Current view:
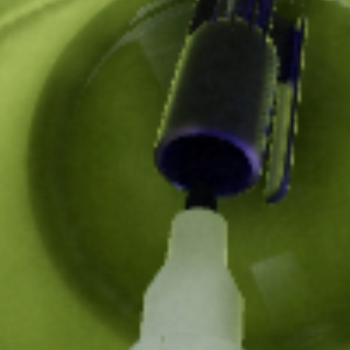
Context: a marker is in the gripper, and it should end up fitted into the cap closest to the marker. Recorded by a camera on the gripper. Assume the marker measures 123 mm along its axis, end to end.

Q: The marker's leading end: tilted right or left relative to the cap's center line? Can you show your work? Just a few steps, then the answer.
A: Leading end at (203, 182)
20 mm back along its center line: (193, 303)
If it were straight, that would be at (176, 302)
The difference has a component of 16.9 px right
At about 7.94 px/mm, that's 16.9 / 7.94 = 2.1 mm
Its tail end leans asin(2.1 / 20) = 6° that way, so its leading end points left
Answer: Left

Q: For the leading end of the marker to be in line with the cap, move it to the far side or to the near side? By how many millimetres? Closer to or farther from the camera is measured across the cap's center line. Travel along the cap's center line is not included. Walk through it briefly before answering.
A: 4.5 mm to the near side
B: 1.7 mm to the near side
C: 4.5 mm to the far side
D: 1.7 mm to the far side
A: Leading end at (203, 182), cap at (206, 165)
Gap along the axis ≈ 4.4 mm
Pushed straight in, it lands at (208, 158)
Its miss has a component of 7.7 px to the near side
Scale that way ≈ 4.55 px/mm
Offset = 7.7 / 4.55 = 1.7 mm
Answer: D

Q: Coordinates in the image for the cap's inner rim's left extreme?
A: (160, 156)

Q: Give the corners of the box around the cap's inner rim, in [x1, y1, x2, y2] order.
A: [160, 134, 252, 195]

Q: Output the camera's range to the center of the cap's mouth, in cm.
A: 13.3 cm
